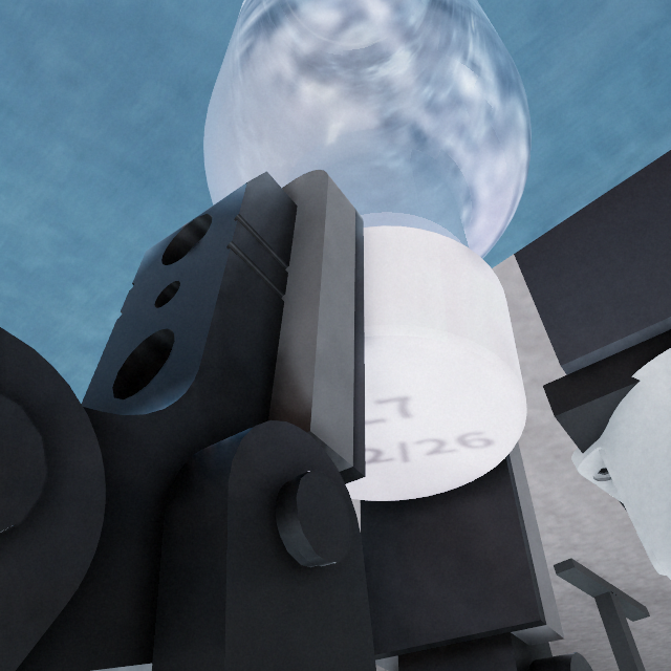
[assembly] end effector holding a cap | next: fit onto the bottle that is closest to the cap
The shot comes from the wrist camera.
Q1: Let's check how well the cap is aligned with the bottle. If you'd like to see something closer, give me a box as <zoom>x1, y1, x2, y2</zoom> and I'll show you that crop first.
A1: <zoom>250, 60, 590, 400</zoom>
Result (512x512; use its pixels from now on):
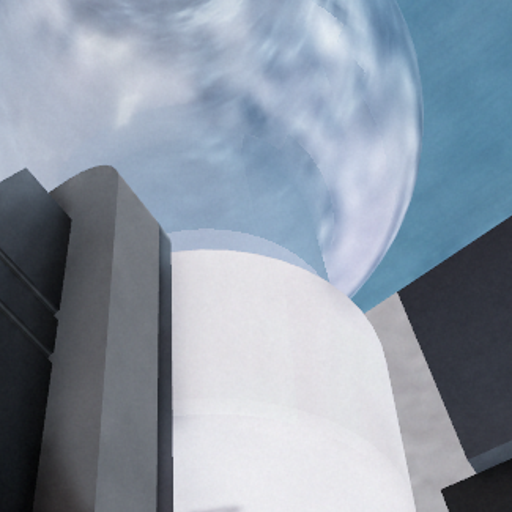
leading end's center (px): x=199, y=399
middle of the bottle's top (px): x=195, y=355
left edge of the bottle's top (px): x=51, y=374
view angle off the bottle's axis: 40 degrees
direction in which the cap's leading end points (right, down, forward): [0.02, -0.71, 0.70]
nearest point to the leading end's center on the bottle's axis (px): x=199, y=384
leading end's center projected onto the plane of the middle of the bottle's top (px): x=196, y=370
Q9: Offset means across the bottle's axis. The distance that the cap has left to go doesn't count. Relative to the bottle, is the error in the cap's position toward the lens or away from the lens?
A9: Away from the lens
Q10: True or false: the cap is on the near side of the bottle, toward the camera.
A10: False
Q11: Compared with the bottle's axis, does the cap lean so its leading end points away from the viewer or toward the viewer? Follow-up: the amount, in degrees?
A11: toward, 1 degree
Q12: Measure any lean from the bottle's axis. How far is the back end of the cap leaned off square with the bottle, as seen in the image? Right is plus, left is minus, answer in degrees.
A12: -3°
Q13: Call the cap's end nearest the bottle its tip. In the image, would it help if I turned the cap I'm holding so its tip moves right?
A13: No
